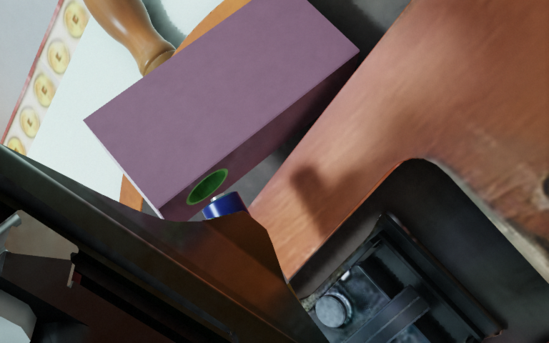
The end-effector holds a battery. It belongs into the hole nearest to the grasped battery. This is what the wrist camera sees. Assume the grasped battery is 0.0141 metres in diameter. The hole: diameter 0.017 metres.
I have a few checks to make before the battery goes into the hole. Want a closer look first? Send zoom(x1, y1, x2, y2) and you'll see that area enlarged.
zoom(150, 130, 250, 230)
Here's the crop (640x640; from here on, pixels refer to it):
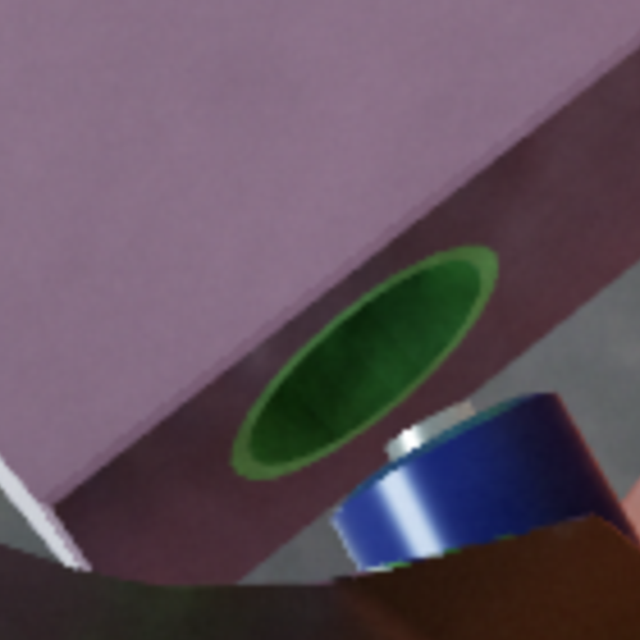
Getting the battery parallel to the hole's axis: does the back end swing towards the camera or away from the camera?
Towards
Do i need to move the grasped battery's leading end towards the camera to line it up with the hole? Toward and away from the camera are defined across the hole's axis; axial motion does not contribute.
No
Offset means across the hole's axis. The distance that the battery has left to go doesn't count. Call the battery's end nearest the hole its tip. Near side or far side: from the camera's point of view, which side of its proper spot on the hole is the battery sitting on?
Near side
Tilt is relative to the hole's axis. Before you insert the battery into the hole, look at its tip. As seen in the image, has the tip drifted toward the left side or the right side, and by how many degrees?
The right side, 12 degrees
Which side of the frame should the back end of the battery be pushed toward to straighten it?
Right
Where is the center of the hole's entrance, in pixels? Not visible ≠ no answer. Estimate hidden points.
(366, 363)
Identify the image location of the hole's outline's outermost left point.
(253, 461)
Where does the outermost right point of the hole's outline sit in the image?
(479, 267)
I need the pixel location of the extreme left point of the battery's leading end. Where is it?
(331, 478)
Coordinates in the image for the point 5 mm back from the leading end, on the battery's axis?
(471, 504)
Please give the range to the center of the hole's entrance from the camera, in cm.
21.0 cm
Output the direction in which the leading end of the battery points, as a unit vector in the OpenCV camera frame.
[-0.50, -0.86, 0.09]
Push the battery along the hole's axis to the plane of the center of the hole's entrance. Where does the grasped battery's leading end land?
(338, 322)
